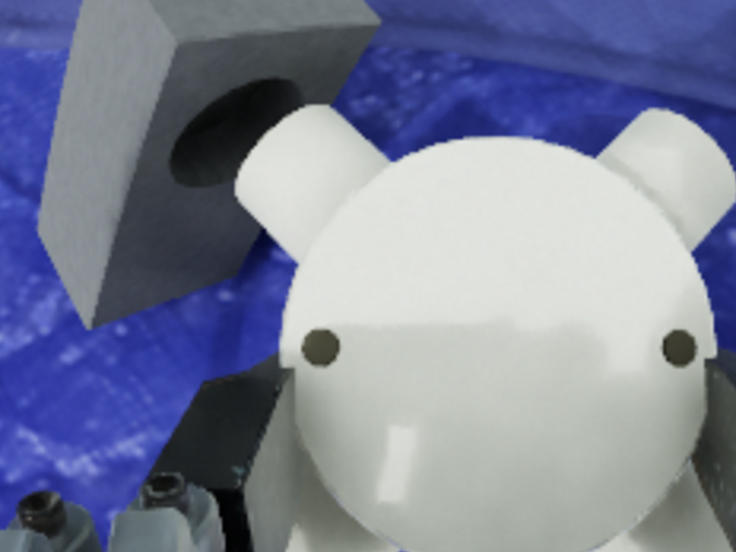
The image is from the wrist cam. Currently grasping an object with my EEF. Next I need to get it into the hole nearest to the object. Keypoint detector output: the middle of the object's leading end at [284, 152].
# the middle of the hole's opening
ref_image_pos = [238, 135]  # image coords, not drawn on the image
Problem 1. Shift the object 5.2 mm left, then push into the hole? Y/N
No. Tilt the object's back end 9° left and 4° towards the camera, pivoting on its leading end. Then make that move, and guide it straight in.
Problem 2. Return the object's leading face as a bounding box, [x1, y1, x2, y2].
[234, 102, 332, 201]
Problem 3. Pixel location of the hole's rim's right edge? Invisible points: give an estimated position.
[303, 90]
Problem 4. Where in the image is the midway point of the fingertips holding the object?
[490, 339]
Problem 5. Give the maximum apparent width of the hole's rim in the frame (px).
155
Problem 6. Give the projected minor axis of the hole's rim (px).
77
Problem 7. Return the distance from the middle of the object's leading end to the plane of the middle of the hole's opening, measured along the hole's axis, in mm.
8.1
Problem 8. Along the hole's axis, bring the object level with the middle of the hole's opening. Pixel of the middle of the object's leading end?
[262, 123]
